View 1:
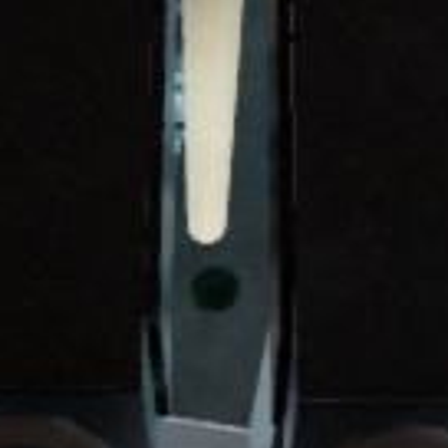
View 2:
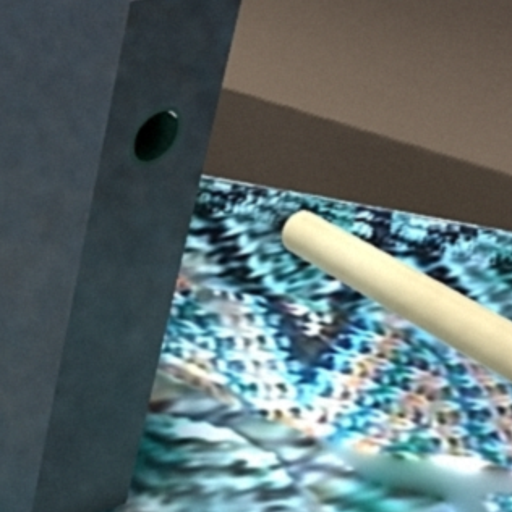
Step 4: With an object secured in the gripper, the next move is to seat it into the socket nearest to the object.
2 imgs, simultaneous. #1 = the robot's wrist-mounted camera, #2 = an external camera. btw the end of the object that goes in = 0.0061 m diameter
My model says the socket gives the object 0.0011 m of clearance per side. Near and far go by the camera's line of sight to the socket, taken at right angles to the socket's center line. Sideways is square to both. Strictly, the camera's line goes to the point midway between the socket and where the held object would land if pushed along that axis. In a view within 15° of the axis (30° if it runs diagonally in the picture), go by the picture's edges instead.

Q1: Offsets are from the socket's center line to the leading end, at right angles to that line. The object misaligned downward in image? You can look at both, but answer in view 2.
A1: No
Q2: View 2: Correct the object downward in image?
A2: Yes
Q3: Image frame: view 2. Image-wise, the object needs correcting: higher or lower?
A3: Lower
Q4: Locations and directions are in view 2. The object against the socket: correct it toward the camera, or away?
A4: away
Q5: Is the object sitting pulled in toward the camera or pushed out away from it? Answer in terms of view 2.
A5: Pulled in toward the camera, 1 mm.
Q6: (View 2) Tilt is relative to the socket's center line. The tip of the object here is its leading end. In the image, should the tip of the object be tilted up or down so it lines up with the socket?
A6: up
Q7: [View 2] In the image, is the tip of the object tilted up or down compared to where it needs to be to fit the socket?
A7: down
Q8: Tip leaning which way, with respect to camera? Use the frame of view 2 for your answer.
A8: Away from the camera.
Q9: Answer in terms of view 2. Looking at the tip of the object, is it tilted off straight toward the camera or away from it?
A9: Away
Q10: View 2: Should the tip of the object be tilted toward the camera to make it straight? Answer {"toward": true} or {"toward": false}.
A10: {"toward": true}
